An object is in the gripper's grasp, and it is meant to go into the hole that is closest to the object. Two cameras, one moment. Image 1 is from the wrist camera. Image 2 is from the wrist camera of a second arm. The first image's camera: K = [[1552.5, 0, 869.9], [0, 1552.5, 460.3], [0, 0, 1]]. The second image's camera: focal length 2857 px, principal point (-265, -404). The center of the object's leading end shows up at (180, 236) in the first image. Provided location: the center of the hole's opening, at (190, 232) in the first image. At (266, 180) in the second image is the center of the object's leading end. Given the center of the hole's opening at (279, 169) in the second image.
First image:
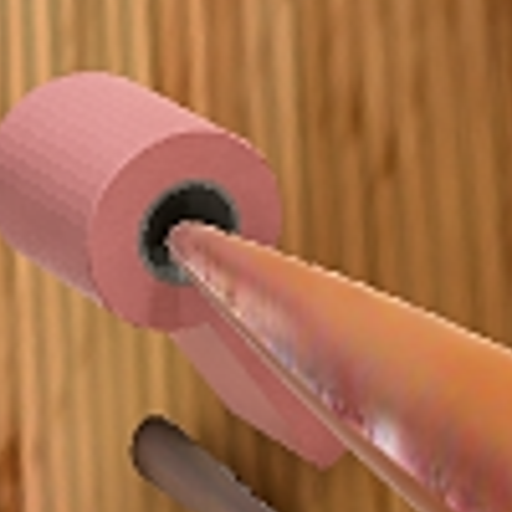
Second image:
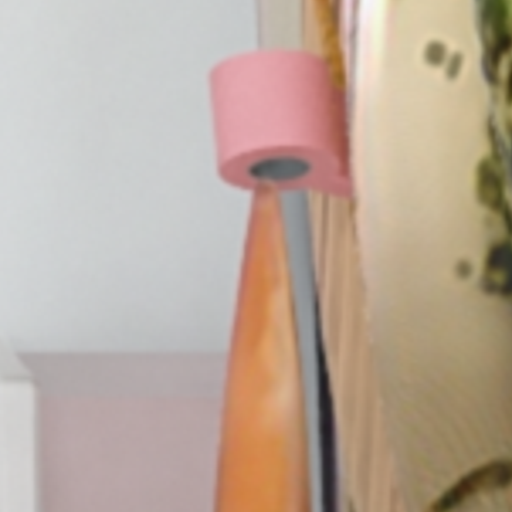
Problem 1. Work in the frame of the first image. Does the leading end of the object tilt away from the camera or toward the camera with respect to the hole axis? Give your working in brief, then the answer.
Leading end at (180, 236)
50 mm back along its center line: (362, 361)
If it were straight, that would be at (396, 362)
The difference has a component of 27.6 px toward the camera
At about 5.2 px/mm, that's 27.6 / 5.2 = 5.3 mm
Its back end leans asin(5.3 / 50) = 6° that way, so its leading end points away from the camera
So: Away
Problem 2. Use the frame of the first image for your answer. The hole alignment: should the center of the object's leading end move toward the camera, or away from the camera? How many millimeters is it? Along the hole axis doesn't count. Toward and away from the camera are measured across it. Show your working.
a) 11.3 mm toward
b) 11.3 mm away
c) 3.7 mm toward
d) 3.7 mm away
The first image: leading end at (180, 236), hole at (190, 232)
The second image: leading end at (266, 180), hole at (279, 169)
Let g be the gap along the axis, d the offset away from the first image's camera, and s the offset downward in the first image
s ≈ 1.3 mm
In the first image it looks -0.9 mm out along the axis: 0.64 g + 0.77 d = -0.9
In the second image it looks 2.7 mm out along the axis: 0.93 g + 0.16 d + 0.34 s = 2.7
Solving: g = 3.1 mm, d = -3.7 mm
So: d
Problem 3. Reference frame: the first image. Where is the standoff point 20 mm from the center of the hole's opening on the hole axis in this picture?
(270, 279)
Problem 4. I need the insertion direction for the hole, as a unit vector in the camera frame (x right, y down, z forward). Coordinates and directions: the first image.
[-0.80, -0.41, 0.44]
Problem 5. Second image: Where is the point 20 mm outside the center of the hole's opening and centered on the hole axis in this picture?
(287, 238)
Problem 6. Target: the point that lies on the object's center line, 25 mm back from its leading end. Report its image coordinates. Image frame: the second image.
(264, 268)
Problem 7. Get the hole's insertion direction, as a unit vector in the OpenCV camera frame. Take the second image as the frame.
[0.00, -0.83, 0.55]
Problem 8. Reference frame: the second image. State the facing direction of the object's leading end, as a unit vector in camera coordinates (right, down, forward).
[0.11, -0.84, 0.53]
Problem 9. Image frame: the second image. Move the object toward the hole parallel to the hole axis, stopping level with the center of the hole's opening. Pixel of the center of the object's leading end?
(265, 169)
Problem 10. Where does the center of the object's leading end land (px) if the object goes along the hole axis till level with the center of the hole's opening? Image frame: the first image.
(168, 229)
